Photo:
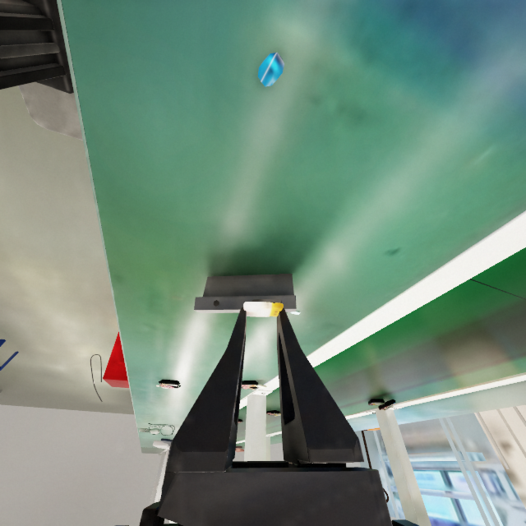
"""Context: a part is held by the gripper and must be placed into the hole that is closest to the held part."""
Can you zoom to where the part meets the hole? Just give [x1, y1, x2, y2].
[220, 260, 320, 360]
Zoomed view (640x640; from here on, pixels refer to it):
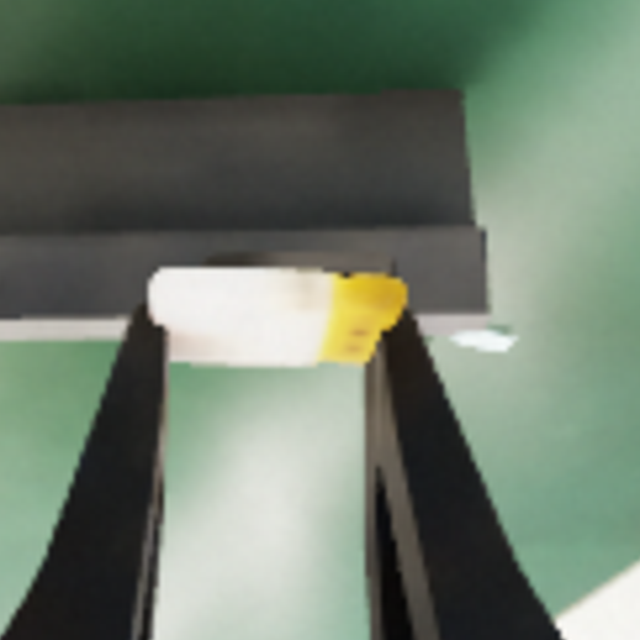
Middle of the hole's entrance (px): (298, 272)
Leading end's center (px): (267, 351)
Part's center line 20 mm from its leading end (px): (278, 290)
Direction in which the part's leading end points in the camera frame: [-0.05, 0.49, 0.87]
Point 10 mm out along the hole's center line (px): (293, 257)
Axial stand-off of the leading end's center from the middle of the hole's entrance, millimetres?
Hard to tell from nearly end-on: probably 24 to 44 mm. A look from the side would help.
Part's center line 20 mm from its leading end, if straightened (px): (249, 322)
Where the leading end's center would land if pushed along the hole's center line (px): (288, 385)
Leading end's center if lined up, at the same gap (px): (280, 218)
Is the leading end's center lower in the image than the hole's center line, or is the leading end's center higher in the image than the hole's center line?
Lower
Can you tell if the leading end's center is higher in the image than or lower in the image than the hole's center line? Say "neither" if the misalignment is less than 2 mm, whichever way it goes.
Lower
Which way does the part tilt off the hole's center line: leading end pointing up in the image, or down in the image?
Down
